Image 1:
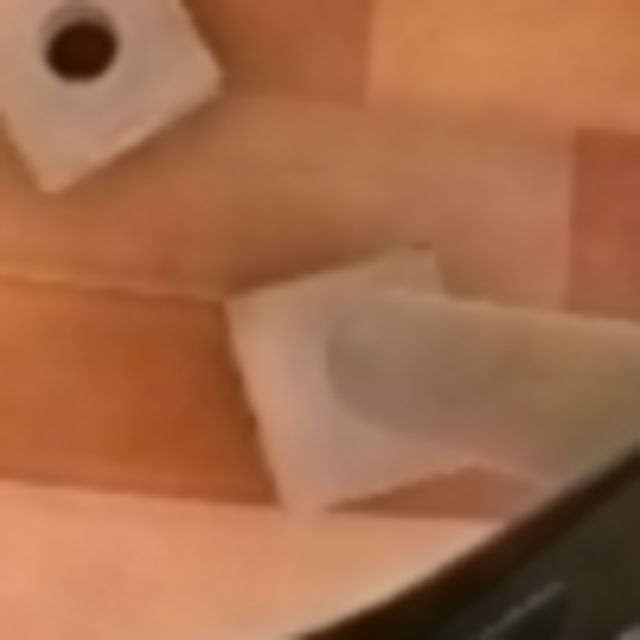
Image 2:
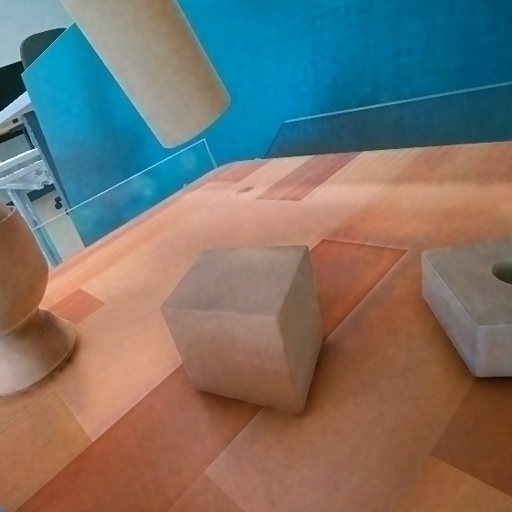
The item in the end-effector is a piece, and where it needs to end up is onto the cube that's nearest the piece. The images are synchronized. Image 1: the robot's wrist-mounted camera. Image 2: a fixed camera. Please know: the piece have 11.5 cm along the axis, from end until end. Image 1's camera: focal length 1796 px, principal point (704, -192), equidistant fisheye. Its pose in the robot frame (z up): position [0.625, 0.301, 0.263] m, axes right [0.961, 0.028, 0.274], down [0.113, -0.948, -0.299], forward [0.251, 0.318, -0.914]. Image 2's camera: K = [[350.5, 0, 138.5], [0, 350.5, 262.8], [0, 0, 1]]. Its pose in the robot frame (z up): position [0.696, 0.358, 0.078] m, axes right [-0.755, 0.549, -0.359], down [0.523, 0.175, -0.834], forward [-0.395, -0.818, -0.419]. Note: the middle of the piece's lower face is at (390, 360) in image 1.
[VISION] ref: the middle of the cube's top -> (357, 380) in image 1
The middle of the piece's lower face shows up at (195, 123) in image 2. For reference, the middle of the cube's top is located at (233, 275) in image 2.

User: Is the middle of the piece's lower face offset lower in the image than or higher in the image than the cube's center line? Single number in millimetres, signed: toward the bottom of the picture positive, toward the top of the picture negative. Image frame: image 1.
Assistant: -2.6

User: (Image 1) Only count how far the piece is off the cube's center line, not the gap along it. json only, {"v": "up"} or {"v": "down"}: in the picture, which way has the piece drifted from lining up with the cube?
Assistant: {"v": "up"}

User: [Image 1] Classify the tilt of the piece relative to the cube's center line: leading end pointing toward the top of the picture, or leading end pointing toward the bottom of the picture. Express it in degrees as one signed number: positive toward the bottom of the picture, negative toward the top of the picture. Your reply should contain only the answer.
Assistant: -4

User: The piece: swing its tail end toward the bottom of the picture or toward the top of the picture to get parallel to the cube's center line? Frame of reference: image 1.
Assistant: Up
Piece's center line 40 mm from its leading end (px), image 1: (568, 394)
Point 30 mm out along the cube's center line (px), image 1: (381, 383)
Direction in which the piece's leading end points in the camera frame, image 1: [-0.54, 0.20, 0.82]
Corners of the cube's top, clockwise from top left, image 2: (203, 248), (308, 243), (277, 318), (157, 307)
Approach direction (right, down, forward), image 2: [0.36, 0.83, 0.42]
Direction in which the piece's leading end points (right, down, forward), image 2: [0.60, 0.65, 0.47]
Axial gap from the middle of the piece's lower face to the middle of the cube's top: 37.5 mm
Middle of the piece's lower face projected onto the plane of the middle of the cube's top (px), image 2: (240, 278)
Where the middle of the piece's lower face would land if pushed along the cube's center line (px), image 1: (359, 361)
